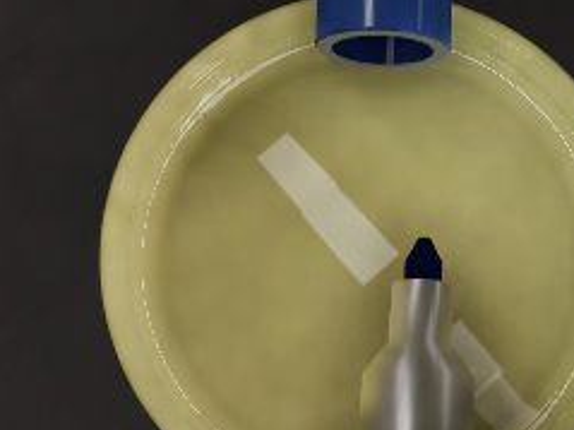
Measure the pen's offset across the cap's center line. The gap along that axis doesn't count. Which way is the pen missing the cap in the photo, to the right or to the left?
It's missing it to the right.

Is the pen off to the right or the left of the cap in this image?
The right

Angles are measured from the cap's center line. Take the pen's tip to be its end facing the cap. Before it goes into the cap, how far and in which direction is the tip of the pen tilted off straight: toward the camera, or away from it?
18° away from the camera

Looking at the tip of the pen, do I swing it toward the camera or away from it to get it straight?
Toward
